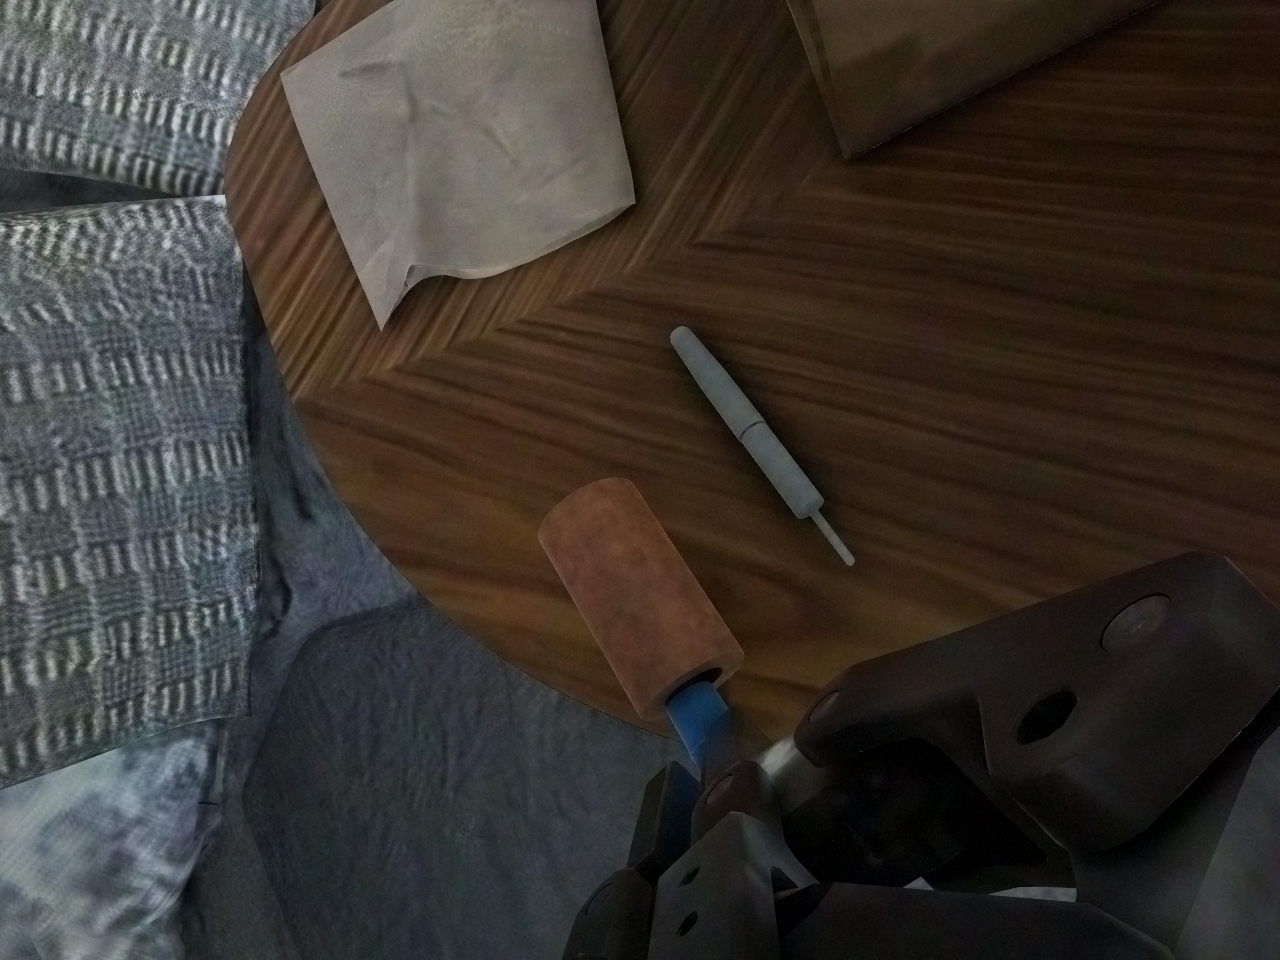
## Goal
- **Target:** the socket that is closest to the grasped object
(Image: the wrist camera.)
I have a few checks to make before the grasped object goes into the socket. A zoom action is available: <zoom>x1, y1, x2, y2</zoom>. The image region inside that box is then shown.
<zoom>610, 620, 740, 750</zoom>
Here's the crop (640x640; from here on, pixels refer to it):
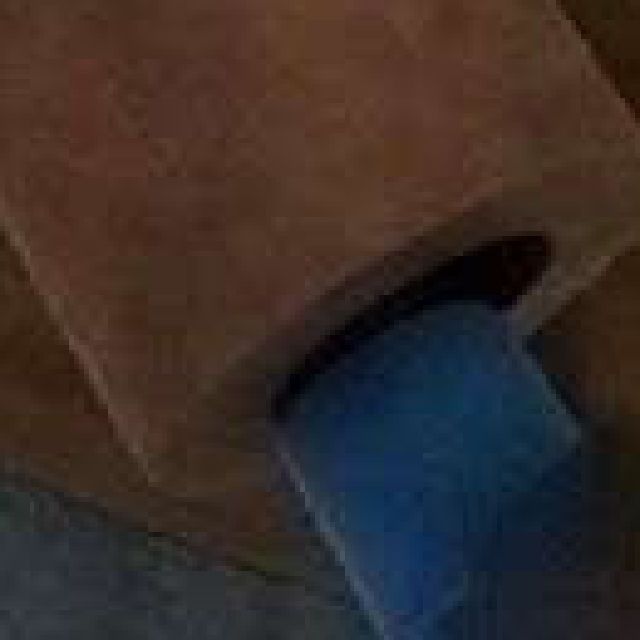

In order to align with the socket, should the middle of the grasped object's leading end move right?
Yes

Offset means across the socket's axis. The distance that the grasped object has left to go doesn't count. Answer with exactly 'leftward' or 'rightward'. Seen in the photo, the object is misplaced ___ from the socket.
leftward

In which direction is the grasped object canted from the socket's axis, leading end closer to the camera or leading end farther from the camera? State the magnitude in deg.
6 deg farther

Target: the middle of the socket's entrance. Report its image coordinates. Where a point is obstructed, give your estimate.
(412, 330)

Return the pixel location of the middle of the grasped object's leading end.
(389, 379)

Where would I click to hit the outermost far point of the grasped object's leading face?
(413, 418)

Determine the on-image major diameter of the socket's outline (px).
337

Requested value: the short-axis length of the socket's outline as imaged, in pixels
85

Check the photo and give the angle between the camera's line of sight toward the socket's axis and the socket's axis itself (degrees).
76

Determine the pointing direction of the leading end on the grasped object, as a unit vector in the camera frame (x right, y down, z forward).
[-0.47, -0.69, 0.55]

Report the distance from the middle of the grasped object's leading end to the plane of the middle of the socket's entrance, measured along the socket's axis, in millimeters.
1.2

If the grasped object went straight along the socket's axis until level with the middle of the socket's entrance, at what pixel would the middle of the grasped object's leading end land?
(374, 354)
